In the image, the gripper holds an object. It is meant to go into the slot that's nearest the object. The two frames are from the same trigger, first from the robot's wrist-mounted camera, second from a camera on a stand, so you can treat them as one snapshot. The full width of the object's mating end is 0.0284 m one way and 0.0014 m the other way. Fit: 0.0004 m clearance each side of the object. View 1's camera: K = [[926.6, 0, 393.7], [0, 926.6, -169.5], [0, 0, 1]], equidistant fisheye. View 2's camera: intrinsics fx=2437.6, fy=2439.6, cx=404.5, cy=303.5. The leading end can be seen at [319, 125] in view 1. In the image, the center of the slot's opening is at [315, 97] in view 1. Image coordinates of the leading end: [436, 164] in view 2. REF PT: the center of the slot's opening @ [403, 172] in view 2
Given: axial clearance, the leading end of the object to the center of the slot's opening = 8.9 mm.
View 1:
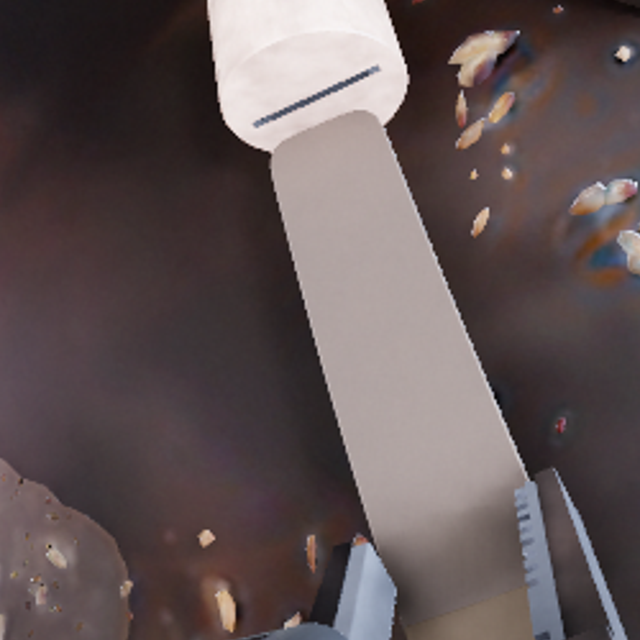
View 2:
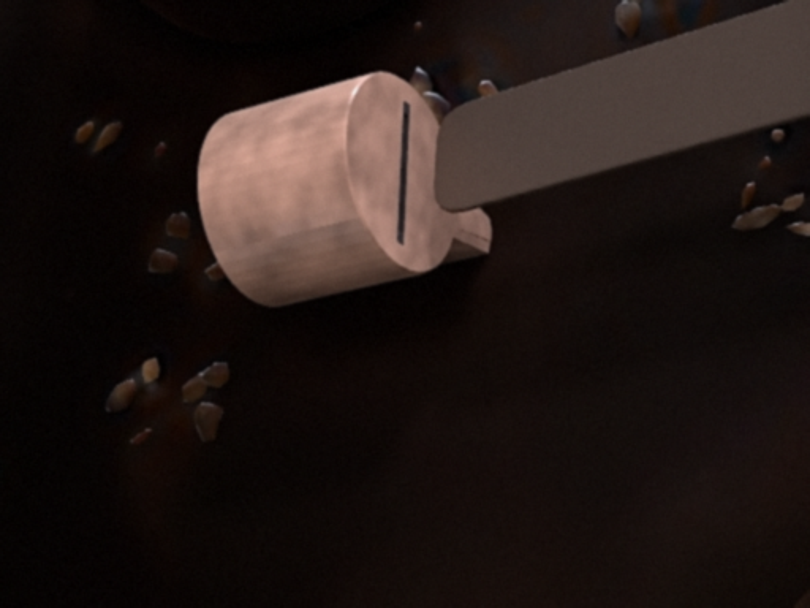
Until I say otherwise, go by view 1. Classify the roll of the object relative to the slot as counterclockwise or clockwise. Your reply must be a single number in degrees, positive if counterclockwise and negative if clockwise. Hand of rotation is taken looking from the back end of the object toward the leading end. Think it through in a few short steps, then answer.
Across its leading end, its midline runs from [276, 142] to [362, 106]
Matched to the slot, that would run from [278, 145] to [360, 103]
So it's rolled about 6° clockwise
Answer: -6

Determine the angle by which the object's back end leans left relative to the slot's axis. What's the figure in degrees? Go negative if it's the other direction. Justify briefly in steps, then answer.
Leading end at [319, 125]
50 mm back along its center line: [377, 304]
If it were straight, that would be at [364, 308]
The difference has a component of 14.1 px right
At about 4.99 px/mm, that's 14.1 / 4.99 = 2.8 mm
Its back end leans asin(2.8 / 50) = 3° that way, so its leading end points left
Answer: -3

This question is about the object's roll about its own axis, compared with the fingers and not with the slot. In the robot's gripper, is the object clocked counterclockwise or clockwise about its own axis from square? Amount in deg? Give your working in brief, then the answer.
Across its leading end, its midline runs from [276, 142] to [362, 106]
Square in the fingers, that would run from [276, 143] to [362, 106]
So it's rolled about 1° clockwise
Answer: 1 degree clockwise

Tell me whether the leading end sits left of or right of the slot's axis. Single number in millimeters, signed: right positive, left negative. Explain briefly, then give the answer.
Leading end at [319, 125], slot at [315, 97]
Gap along the axis ≈ 8.9 mm
Pushed straight in, it lands at [312, 97]
Its miss has a component of 2.6 px left
Scale that way ≈ 4.14 px/mm
Offset = 2.6 / 4.14 = 0.6 mm
Answer: -0.6
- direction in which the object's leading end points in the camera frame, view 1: [-0.29, -0.52, 0.81]
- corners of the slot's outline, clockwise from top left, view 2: [403, 111], [408, 116], [403, 233], [398, 229]
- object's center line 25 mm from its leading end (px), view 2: [535, 135]
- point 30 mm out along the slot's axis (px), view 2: [519, 142]
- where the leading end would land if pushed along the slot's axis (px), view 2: [402, 173]
